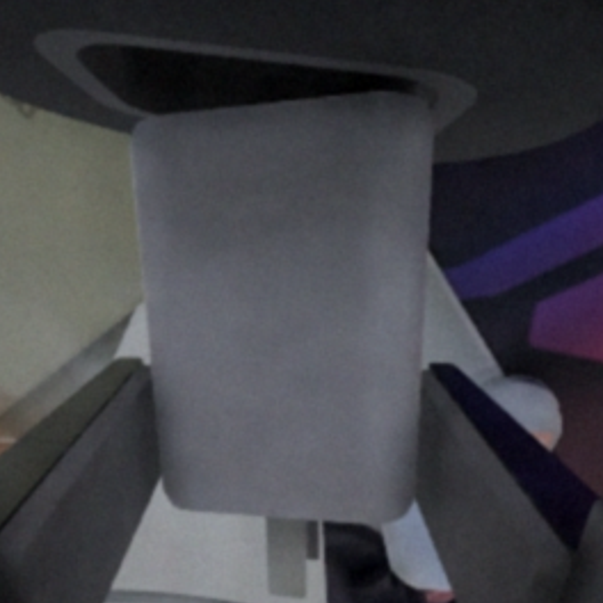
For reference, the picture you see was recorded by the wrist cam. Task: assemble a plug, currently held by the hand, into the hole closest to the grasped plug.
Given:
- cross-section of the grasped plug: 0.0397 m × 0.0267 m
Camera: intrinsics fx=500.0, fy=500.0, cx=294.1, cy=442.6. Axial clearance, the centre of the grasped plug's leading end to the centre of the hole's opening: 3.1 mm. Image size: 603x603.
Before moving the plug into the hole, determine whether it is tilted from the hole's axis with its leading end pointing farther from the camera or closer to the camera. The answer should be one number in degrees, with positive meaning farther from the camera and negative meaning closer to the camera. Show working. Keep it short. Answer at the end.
If it were straight, the plug would be seen about 79° from end-on
It's seen about 74° from end-on
Its tail end leans 79 - 74 = 5° closer to the camera, so its leading end points farther from the camera
Answer: 5

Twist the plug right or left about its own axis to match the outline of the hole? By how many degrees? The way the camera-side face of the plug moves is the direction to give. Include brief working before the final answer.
Across its leading end, its midline runs from (160, 141) to (428, 116)
Matched to the hole, that would run from (149, 131) to (423, 127)
So it's rolled about 13° left
Answer: right, 13°

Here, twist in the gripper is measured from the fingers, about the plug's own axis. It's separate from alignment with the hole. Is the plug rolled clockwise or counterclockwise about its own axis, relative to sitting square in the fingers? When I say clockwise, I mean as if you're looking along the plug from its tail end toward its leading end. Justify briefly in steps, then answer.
Across its leading end, its midline runs from (160, 141) to (428, 116)
Square in the fingers, that would run from (149, 132) to (423, 127)
So it's rolled about 13° counterclockwise
Answer: counterclockwise

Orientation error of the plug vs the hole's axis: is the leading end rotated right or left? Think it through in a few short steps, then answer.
Leading end at (286, 129)
50 mm back along its center line: (293, 468)
If it were straight, that would be at (262, 459)
The difference has a component of 30.9 px right
At about 5.84 px/mm, that's 30.9 / 5.84 = 5.3 mm
Its tail end leans asin(5.3 / 50) = 6° that way, so its leading end points left
Answer: left

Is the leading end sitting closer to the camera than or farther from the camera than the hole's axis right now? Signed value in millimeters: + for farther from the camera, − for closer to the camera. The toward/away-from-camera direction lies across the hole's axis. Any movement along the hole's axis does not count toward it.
-0.6

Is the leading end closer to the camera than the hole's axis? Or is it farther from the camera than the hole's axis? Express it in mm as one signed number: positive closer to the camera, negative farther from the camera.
0.6

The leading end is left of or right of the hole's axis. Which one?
right

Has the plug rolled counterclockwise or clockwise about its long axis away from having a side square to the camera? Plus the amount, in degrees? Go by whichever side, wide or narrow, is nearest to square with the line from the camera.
counterclockwise, 13°
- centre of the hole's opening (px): (264, 101)
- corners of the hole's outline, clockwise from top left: (50, 36), (458, 83), (398, 142), (134, 113)
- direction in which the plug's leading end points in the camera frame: [-0.02, -0.96, -0.28]
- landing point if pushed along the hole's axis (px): (288, 103)
